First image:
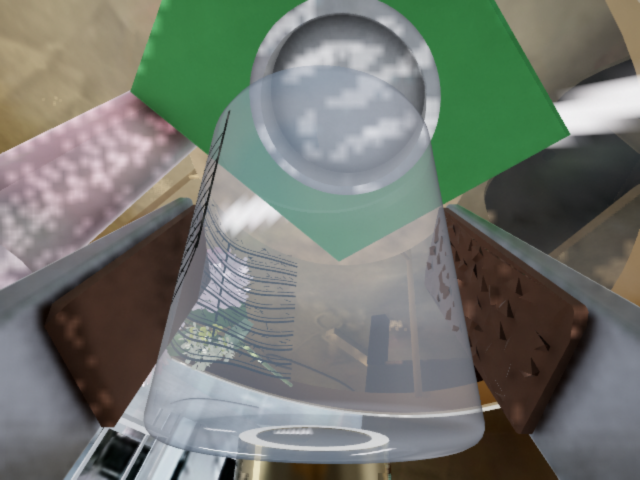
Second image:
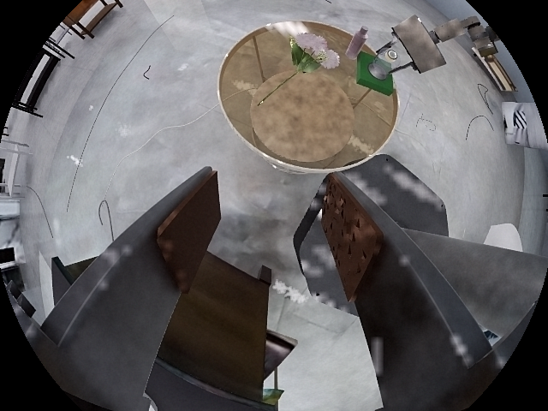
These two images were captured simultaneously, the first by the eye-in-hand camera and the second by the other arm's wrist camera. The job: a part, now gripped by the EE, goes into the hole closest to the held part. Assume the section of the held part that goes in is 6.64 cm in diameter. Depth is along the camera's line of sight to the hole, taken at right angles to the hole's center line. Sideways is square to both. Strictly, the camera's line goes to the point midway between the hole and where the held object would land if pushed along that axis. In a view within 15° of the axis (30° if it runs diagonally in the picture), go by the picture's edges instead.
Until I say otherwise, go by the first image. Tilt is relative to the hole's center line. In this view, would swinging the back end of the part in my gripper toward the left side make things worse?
No
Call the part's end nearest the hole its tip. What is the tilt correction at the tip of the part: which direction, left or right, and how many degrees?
Right, 17°
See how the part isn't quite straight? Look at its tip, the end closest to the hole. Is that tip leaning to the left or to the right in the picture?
Left
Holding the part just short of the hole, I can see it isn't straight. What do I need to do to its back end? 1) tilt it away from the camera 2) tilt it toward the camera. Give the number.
2
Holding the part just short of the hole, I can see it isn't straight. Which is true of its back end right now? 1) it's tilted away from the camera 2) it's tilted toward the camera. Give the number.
1
